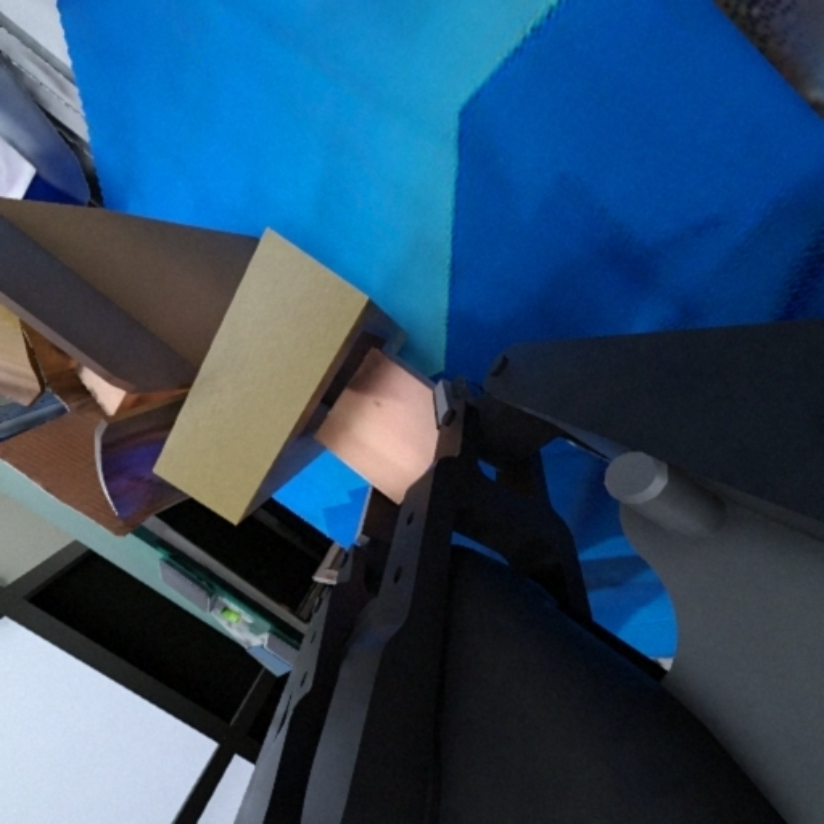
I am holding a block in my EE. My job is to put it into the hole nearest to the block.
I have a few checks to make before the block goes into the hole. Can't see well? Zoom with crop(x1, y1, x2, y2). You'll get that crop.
crop(230, 220, 480, 470)
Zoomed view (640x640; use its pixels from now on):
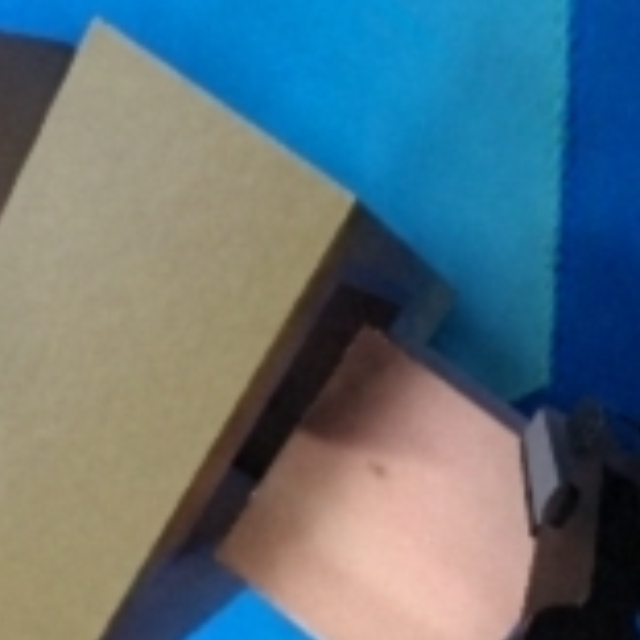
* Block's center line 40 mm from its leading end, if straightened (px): (499, 549)
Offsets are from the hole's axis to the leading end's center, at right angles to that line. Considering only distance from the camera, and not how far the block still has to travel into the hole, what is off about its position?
It is too far from the camera
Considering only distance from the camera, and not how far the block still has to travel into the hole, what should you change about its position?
Move it closer to the camera
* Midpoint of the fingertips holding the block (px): (496, 584)
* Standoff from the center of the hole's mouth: 5 mm
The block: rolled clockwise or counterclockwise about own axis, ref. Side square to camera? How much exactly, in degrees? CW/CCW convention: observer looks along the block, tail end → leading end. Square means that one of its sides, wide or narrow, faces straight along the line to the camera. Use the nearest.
Counterclockwise, 14°
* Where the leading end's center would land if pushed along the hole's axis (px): (314, 423)
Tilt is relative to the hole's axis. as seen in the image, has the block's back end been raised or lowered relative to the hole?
it's been lowered.
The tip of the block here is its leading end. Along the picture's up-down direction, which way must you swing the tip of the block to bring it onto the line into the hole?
Downward
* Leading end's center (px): (335, 437)
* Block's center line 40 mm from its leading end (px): (494, 558)
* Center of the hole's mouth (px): (304, 416)
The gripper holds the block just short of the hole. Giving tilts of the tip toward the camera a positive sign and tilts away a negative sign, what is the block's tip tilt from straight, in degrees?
-5°
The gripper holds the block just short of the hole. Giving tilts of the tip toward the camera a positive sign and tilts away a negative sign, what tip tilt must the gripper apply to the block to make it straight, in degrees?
+5°
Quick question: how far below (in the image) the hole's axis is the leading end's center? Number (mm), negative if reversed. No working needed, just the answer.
0
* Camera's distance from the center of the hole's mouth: 13.2 cm
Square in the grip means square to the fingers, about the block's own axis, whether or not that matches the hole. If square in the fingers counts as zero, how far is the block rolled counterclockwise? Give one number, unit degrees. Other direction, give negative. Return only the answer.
-10
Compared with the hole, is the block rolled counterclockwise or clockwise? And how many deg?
Clockwise, 1°
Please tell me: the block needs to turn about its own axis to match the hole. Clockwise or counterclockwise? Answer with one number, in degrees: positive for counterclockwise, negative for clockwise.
1
